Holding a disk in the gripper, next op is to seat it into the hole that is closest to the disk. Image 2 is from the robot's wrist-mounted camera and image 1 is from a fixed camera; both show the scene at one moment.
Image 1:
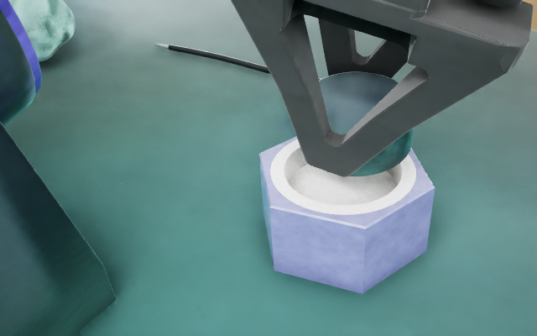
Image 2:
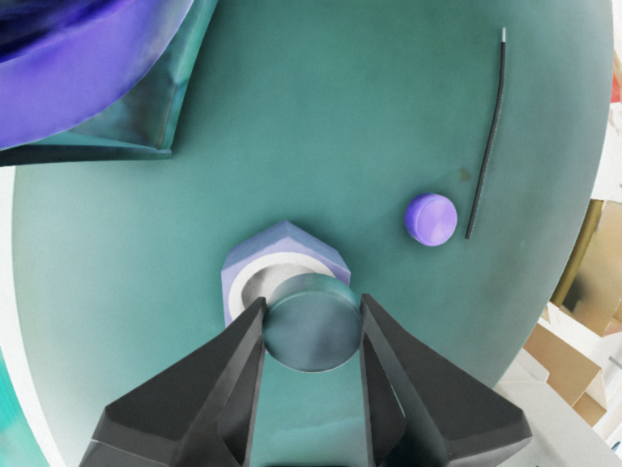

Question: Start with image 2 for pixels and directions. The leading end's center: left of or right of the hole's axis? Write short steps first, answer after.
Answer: Leading end at (312, 314), hole at (285, 306)
Gap along the axis ≈ 5.5 mm
Pushed straight in, it lands at (310, 308)
Its miss has a component of 24.2 px right
Scale that way ≈ 2.35 px/mm
Offset = 24.2 / 2.35 = 10.3 mm
Answer: right

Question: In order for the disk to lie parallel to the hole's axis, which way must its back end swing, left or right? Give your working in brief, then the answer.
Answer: Leading end at (312, 314)
10 mm back along its center line: (312, 328)
If it were straight, that would be at (315, 328)
The difference has a component of 3.2 px left
At about 2.62 px/mm, that's 3.2 / 2.62 = 1.2 mm
Its back end leans asin(1.2 / 10) = 7° that way, so its leading end points right
Answer: right

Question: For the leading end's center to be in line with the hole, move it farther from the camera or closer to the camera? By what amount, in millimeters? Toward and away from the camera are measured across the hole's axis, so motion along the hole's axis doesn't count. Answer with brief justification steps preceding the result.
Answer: Image 2: leading end at (312, 314), hole at (285, 306)
Image 1: leading end at (354, 139), hole at (342, 168)
Let g be the gap along the axis, d the offset away from image 2's camera, and s the offset to the right in image 2
s ≈ 10.3 mm
In image 2 it looks 4.6 mm out along the axis: 0.5 g + 0.86 d - 0.07 s = 4.6
In image 1 it looks 10.2 mm out along the axis: 0.82 g - 0.06 d + 0.57 s = 10.2
Solving: g = 5.5 mm, d = 3.0 mm
Answer: 3.0 mm closer
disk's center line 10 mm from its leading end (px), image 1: (355, 115)
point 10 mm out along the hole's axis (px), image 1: (342, 143)
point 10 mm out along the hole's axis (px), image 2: (287, 318)
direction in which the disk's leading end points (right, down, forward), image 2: [0.00, -0.28, 0.96]
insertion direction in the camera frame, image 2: [-0.12, -0.28, 0.95]
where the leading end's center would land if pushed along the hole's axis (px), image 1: (354, 152)
